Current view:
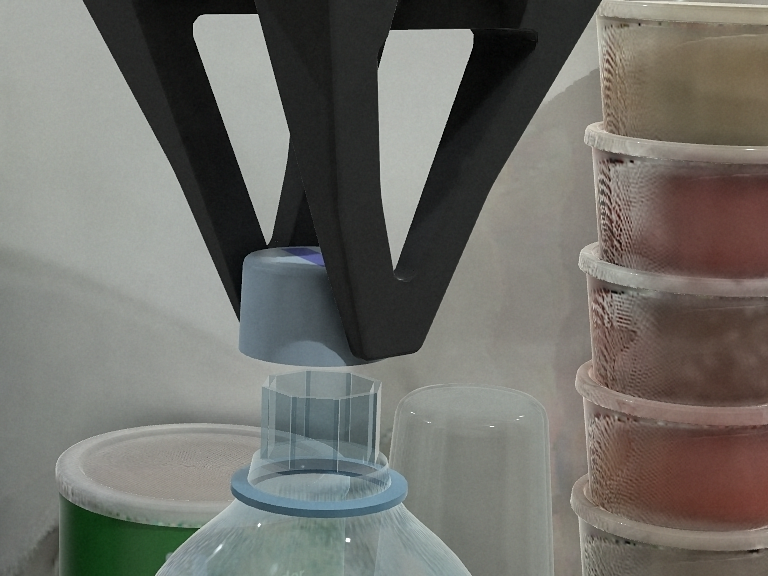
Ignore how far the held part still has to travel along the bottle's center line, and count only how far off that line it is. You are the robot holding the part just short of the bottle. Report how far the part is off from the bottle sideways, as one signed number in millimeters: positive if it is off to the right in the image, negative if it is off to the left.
-1 mm
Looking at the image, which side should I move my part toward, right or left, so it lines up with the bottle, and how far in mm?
Right, 1 mm
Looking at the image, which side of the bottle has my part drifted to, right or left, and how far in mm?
Left, 1 mm
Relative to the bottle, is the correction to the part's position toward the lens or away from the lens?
Toward the lens
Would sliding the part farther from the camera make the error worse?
Yes
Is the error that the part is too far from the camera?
Yes
